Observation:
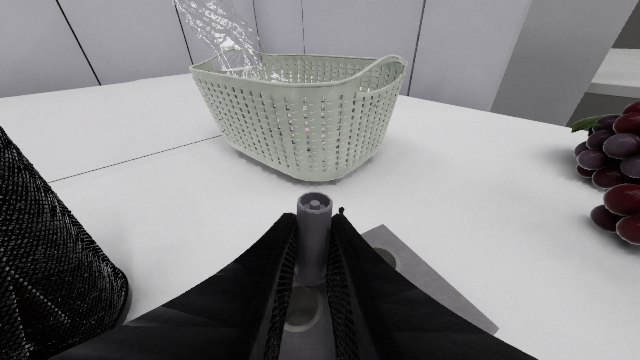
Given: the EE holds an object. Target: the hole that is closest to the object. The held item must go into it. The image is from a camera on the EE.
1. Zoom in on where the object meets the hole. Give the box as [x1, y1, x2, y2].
[220, 140, 440, 360]
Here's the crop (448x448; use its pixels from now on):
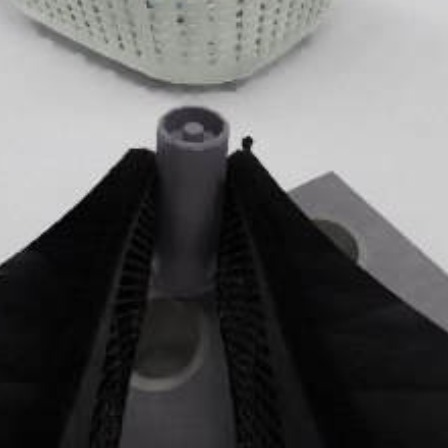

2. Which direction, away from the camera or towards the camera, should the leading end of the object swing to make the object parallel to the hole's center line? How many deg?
3 degrees away

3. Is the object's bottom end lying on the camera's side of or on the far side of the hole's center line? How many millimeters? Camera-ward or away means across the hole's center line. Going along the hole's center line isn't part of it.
8.5 mm to the far side

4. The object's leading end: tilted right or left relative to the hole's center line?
left
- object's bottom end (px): [184, 266]
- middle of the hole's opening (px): [159, 335]
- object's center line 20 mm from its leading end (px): [189, 195]
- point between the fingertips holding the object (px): [188, 189]
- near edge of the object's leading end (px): [189, 298]
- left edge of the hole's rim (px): [118, 342]
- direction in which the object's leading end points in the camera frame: [-0.06, 0.86, 0.50]
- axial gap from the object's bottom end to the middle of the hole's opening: 9.5 mm
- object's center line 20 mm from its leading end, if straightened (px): [179, 199]
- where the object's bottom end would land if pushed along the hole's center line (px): [186, 292]
